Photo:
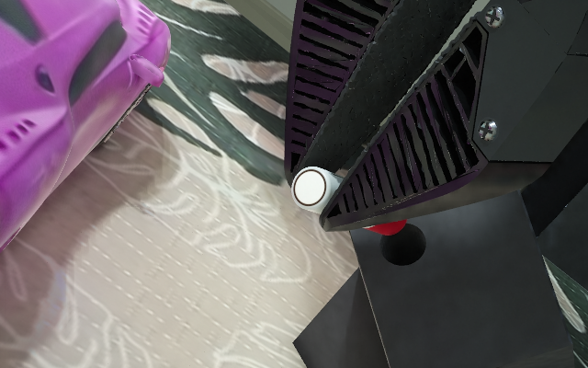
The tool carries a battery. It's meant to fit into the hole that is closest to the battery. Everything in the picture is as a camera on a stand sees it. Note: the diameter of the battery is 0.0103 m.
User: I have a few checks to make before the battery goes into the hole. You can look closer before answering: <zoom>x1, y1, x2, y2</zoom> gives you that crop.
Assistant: <zoom>350, 170, 470, 290</zoom>
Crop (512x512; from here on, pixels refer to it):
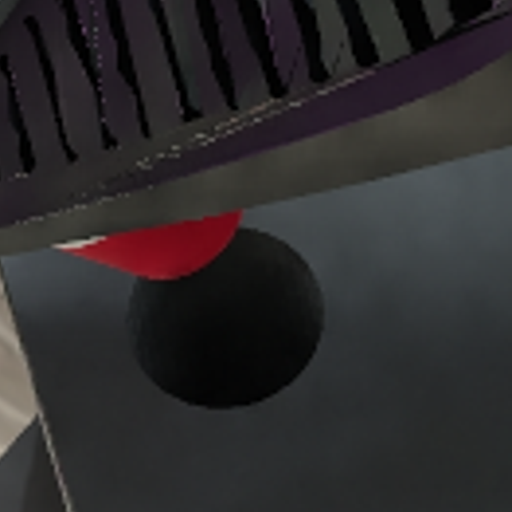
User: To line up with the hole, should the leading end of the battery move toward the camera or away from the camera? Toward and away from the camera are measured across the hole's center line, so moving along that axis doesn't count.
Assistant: toward
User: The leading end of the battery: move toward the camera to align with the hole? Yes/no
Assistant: yes
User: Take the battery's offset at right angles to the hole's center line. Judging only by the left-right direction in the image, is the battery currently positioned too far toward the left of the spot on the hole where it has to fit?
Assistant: Yes
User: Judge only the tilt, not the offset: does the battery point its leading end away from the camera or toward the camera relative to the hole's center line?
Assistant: away
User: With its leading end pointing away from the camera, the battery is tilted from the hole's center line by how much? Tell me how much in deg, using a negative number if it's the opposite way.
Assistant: 10
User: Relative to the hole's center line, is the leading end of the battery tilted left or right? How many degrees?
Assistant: right, 23°
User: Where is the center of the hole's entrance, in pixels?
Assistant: [225, 317]
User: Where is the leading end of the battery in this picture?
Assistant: [179, 196]
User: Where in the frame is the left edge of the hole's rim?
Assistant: [128, 340]
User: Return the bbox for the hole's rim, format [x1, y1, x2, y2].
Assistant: [127, 226, 323, 408]
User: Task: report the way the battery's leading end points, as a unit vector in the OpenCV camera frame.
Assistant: [0.47, 0.16, 0.87]
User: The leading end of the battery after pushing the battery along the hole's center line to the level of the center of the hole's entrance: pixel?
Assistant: [203, 298]
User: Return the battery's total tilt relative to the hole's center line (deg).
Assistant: 25°
